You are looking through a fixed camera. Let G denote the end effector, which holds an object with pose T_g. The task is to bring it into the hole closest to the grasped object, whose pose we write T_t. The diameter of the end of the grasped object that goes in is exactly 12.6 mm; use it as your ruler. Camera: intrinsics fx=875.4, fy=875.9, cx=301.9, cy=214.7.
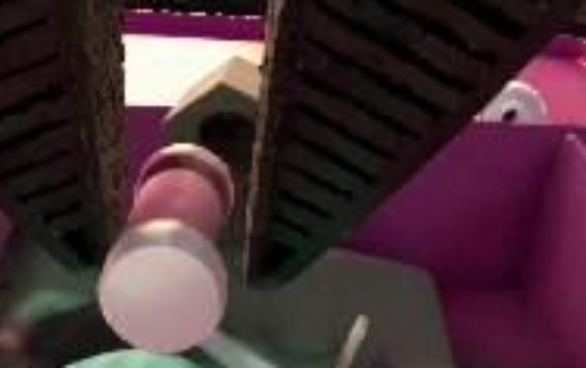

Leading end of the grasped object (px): [186, 187]
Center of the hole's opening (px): [227, 152]
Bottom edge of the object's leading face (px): [188, 232]
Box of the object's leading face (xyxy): [139, 142, 233, 232]
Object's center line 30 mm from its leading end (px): [152, 269]
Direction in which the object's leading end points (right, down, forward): [-0.01, -0.30, 0.95]
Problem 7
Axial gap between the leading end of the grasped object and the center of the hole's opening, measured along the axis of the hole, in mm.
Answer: Hard to tell from nearly end-on: about 30 to 46 mm. A side view would settle it.
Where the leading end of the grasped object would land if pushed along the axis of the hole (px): [208, 139]
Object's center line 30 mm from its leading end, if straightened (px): [151, 264]
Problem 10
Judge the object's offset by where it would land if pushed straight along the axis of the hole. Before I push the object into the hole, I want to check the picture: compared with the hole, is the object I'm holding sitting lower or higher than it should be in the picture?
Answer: higher
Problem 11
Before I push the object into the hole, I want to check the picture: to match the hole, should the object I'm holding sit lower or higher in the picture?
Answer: lower
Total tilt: 1°
